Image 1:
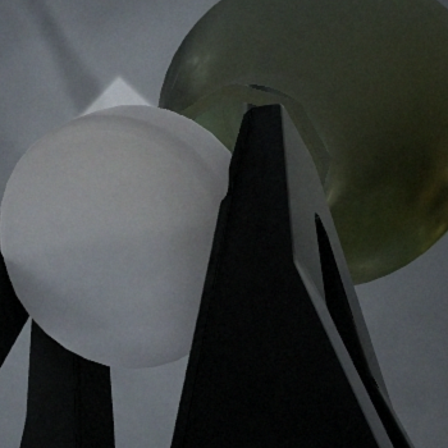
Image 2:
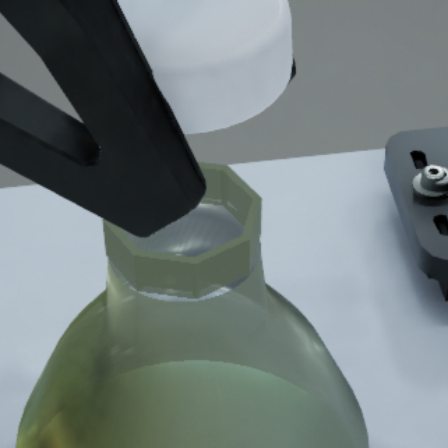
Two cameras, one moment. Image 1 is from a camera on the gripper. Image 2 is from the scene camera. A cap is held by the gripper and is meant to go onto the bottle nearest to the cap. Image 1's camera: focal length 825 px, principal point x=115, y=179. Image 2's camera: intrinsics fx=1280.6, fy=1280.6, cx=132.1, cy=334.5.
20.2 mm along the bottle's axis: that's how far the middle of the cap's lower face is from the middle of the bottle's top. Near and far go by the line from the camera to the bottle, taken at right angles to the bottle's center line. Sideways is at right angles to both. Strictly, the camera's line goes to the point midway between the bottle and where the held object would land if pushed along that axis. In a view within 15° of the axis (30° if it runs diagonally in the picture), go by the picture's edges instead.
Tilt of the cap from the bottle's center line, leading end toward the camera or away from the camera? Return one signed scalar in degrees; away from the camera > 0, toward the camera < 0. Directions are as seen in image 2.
-2.0
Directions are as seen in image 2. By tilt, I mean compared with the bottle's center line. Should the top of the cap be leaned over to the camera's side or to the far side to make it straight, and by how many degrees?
To the camera's side, 2.0 degrees.
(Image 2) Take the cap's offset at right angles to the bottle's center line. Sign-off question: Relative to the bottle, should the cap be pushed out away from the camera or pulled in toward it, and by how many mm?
In toward the camera, 7.4 mm
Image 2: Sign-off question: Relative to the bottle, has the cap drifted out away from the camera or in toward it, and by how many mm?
Out away from the camera, 7.4 mm
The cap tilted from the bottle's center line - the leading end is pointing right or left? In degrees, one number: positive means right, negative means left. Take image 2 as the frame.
2.9
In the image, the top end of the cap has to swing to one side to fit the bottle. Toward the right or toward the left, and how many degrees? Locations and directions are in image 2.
Toward the right, 2.9°
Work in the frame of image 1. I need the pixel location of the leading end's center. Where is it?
x=144, y=222
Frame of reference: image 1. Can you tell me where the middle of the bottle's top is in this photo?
x=233, y=173
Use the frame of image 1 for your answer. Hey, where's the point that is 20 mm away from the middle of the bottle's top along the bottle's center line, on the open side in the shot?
x=193, y=197
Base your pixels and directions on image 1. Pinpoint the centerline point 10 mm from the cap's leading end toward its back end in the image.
x=115, y=244
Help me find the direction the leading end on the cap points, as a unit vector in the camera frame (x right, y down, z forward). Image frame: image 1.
[0.38, -0.21, 0.90]
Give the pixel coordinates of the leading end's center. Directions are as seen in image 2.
x=190, y=78
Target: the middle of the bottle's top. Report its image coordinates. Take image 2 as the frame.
x=182, y=208
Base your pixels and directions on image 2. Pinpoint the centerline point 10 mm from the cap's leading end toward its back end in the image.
x=184, y=21
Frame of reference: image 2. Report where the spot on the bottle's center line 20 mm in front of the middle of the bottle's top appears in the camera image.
x=178, y=108
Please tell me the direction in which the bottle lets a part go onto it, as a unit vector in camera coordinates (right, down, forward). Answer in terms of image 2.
[0.06, 0.68, 0.73]
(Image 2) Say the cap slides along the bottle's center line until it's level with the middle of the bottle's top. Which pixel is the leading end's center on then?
x=193, y=178
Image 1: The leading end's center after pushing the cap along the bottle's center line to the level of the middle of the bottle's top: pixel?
x=191, y=196
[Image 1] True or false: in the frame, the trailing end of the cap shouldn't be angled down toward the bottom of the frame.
True
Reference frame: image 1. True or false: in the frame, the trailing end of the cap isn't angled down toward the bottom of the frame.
False
